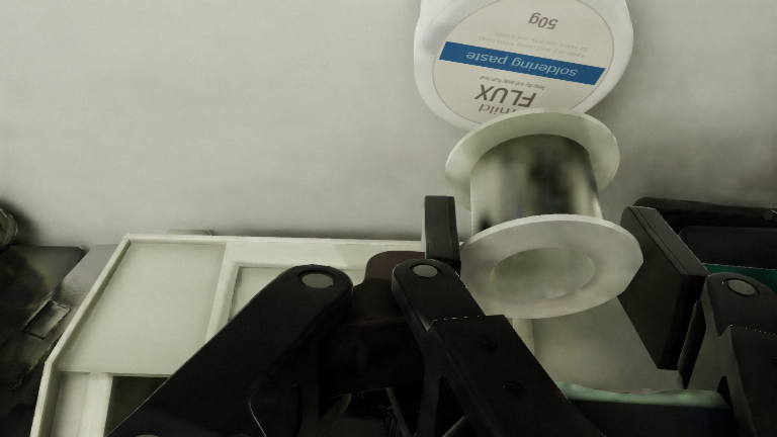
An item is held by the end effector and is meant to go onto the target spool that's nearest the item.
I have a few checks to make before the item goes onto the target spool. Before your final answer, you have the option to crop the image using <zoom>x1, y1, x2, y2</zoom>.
<zoom>357, 0, 777, 420</zoom>
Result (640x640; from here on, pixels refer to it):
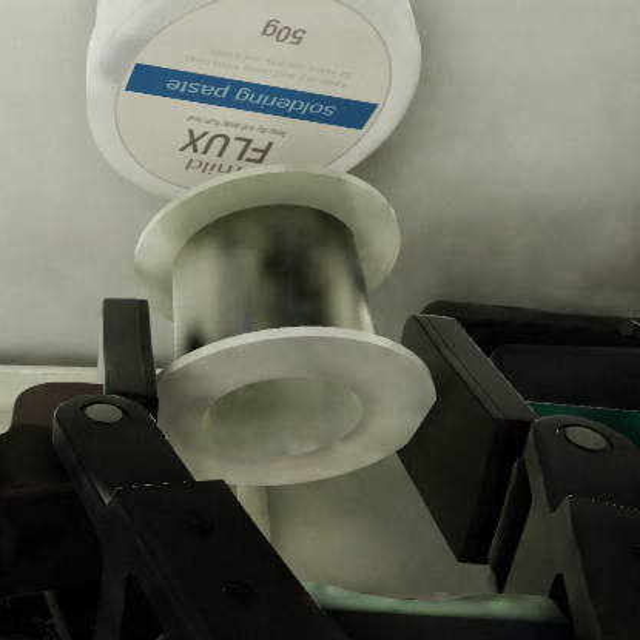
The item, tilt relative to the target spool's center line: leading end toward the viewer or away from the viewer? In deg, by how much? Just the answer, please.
1.2 degrees toward
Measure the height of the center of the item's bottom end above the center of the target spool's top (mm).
30.2
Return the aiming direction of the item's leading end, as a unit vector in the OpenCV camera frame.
[0.04, -0.81, 0.59]
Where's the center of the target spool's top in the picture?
(249, 102)
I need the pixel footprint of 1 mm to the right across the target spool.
5.7
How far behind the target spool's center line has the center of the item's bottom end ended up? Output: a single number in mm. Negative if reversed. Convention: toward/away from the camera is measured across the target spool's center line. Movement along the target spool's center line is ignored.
+7.8
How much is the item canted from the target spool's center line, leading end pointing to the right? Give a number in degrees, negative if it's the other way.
+0.4
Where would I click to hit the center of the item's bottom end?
(263, 256)
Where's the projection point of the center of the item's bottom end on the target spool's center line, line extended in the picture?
(263, 224)
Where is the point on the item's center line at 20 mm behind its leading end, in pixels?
(273, 353)
